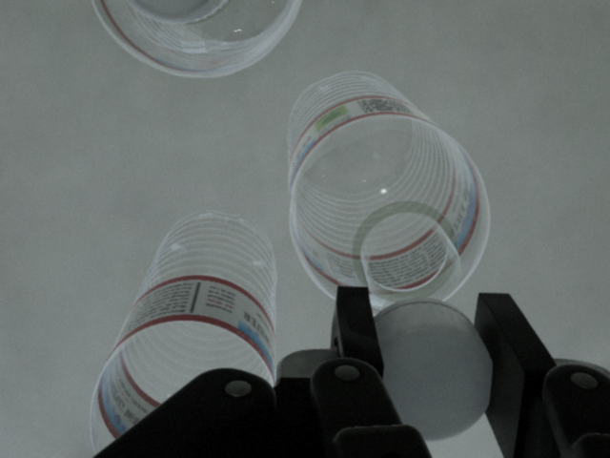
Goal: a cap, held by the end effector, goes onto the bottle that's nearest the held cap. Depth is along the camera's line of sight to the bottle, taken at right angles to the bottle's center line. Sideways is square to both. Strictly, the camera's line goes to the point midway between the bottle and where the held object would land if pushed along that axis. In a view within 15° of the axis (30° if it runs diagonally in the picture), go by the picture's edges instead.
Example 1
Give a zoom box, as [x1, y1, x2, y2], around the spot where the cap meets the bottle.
[220, 98, 580, 458]
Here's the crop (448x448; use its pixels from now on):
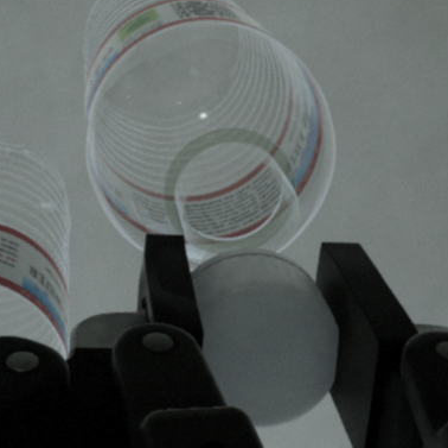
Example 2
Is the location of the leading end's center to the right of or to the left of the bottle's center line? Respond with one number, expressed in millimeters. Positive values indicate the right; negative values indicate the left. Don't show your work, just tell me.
-7
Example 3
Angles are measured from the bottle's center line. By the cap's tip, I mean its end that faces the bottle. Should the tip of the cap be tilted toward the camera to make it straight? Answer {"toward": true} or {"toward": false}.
{"toward": true}
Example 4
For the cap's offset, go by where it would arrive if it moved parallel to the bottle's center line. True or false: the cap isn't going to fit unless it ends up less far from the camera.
True
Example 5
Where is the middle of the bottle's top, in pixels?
(230, 193)
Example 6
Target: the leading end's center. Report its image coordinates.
(246, 320)
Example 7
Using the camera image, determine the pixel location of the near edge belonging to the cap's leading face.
(218, 254)
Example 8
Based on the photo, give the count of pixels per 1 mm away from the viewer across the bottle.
4.2
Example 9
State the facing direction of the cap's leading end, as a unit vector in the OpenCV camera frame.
[-0.02, -0.27, 0.96]
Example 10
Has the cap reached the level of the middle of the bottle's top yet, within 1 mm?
no
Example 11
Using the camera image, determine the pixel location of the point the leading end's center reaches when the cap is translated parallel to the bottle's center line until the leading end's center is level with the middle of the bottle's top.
(213, 232)
